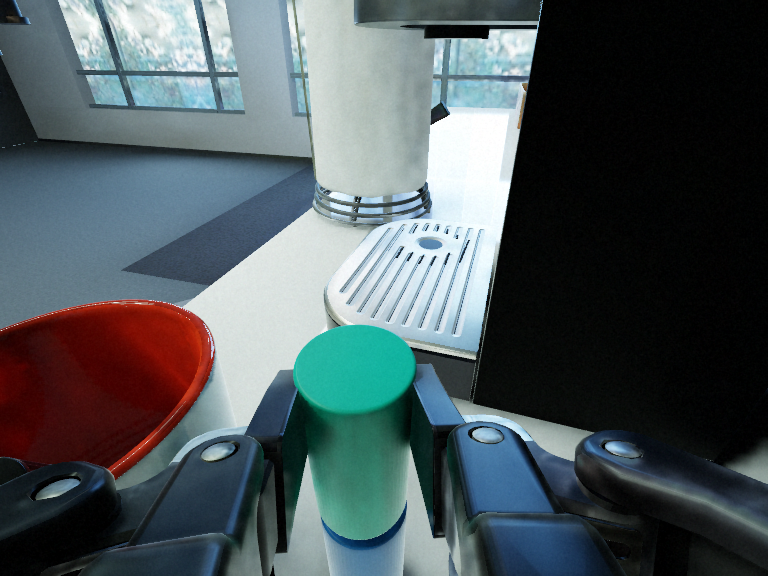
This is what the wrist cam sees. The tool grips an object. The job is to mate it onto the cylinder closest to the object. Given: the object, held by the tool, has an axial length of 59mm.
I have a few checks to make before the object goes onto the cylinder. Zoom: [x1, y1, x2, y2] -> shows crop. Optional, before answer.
[210, 276, 510, 576]
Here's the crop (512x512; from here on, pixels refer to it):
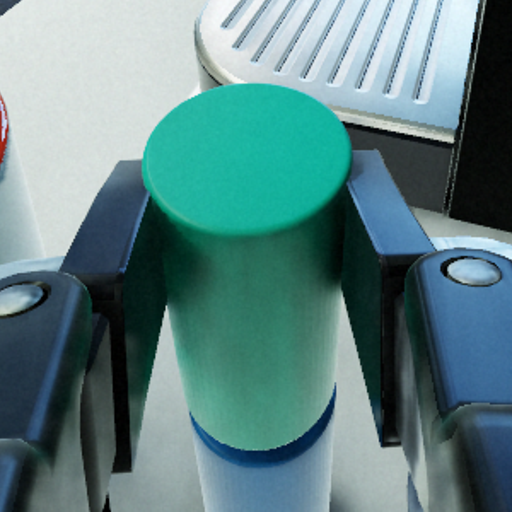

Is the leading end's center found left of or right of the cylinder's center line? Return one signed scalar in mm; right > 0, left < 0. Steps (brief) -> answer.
Leading end at (259, 367), cylinder at (261, 382)
Gap along the axis ≈ 6.9 mm
Pushed straight on, it lands at (260, 386)
Its miss has a component of 1.4 px left
Scale that way ≈ 5.09 px/mm
Offset = 1.4 / 5.09 = 0.3 mm
Answer: -0.3

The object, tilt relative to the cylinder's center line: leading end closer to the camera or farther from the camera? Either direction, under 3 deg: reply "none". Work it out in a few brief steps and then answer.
Leading end at (259, 367)
50 mm back along its center line: (250, 190)
If it were straight, that would be at (247, 179)
The difference has a component of 10.6 px closer to the camera
At about 4.99 px/mm, that's 10.6 / 4.99 = 2.1 mm
Its upper end leans asin(2.1 / 50) = 2° that way, so its leading end points farther from the camera
Answer: none

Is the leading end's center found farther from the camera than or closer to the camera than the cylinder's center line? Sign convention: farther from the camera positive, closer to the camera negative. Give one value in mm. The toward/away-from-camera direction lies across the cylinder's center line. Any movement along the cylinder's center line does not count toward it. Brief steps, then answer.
Leading end at (259, 367), cylinder at (261, 382)
Gap along the axis ≈ 6.9 mm
Pushed straight on, it lands at (260, 386)
Its miss has a component of 3.9 px closer to the camera
Scale that way ≈ 5.09 px/mm
Offset = 3.9 / 5.09 = 0.8 mm
Answer: -0.8

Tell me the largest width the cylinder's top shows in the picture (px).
154 px

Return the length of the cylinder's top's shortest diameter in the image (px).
145 px

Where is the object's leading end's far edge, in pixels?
(255, 296)

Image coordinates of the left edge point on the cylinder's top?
(186, 391)

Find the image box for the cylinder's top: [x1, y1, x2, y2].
[187, 314, 336, 465]

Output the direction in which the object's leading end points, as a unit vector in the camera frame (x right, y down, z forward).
[-0.01, 0.82, 0.57]

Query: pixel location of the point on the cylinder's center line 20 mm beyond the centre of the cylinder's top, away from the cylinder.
(258, 322)

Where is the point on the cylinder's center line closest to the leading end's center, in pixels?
(260, 363)
